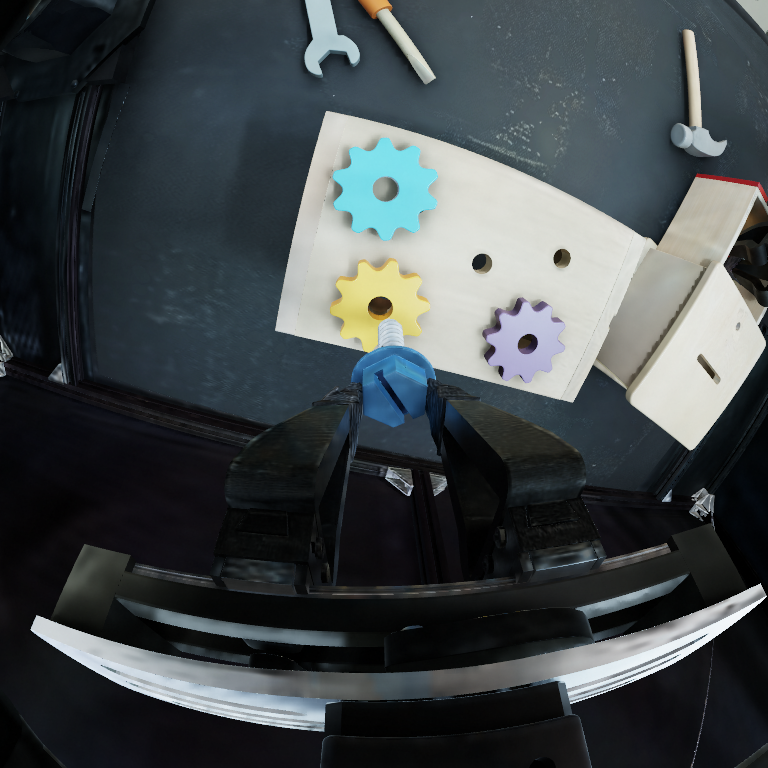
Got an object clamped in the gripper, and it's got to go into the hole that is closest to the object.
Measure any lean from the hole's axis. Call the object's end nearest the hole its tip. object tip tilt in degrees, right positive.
3
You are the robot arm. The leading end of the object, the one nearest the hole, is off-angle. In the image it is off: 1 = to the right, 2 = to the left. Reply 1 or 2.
1
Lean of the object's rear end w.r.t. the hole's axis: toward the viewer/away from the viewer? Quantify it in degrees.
away, 7 degrees
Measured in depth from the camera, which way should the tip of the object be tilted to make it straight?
Away from the camera
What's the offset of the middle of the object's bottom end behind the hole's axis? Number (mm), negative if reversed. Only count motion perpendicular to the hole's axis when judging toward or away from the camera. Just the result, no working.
7
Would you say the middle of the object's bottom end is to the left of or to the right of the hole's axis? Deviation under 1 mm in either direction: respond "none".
right
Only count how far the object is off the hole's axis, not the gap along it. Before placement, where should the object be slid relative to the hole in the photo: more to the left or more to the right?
It should be slid more to the left.
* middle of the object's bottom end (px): [388, 327]
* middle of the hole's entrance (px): [380, 308]
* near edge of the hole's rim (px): [378, 296]
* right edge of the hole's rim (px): [392, 306]
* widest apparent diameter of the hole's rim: 25 px
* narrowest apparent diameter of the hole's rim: 24 px
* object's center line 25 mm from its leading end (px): [390, 353]
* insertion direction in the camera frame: [-0.05, -0.48, 0.87]
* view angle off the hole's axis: 18 degrees
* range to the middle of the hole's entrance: 20.1 cm
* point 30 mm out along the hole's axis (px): [382, 328]
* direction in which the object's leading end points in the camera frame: [-0.02, -0.59, 0.81]
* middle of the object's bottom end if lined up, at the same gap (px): [381, 315]
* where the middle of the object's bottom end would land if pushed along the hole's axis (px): [387, 319]
